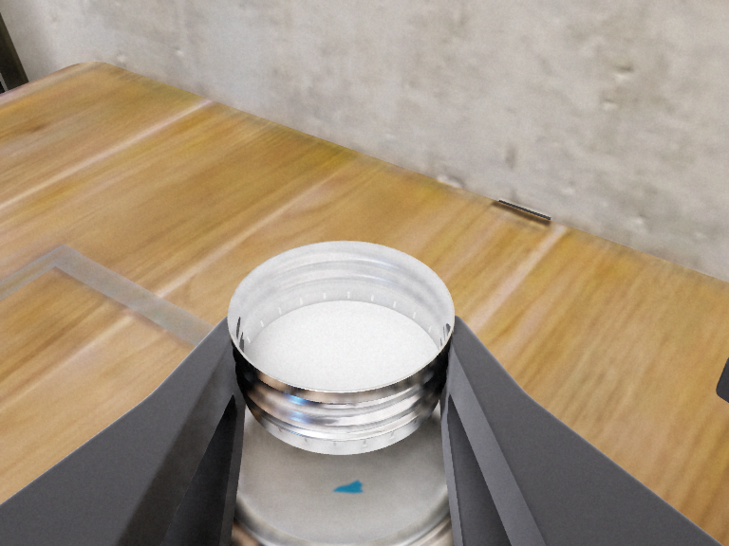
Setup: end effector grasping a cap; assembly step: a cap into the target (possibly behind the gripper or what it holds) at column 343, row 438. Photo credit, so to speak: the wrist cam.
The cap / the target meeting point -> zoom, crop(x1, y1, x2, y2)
crop(70, 126, 490, 546)
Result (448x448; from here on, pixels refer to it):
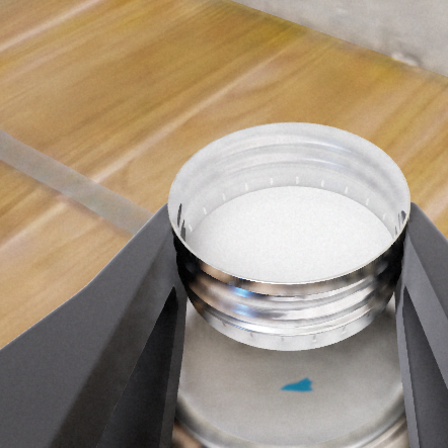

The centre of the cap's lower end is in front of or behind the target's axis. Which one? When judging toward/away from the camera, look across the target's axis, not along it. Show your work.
Leading end at [291, 266], target at [291, 333]
Gap along the axis ≈ 14.9 mm
Pushed straight in, it lands at [293, 321]
Its miss has a component of 11.7 px away from the viewer
Scale that way ≈ 4.33 px/mm
Offset = 11.7 / 4.33 = 2.7 mm
Answer: behind

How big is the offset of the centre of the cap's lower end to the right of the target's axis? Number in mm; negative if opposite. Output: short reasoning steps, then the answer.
Leading end at [291, 266], target at [291, 333]
Gap along the axis ≈ 14.9 mm
Pushed straight in, it lands at [293, 321]
Its miss has a component of 3.3 px to the right
Scale that way ≈ 5.44 px/mm
Offset = 3.3 / 5.44 = 0.6 mm
Answer: 0.6
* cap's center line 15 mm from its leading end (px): [289, 202]
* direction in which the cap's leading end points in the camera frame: [0.00, 0.78, 0.63]
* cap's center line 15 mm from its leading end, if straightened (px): [287, 202]
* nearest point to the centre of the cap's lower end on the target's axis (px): [288, 278]
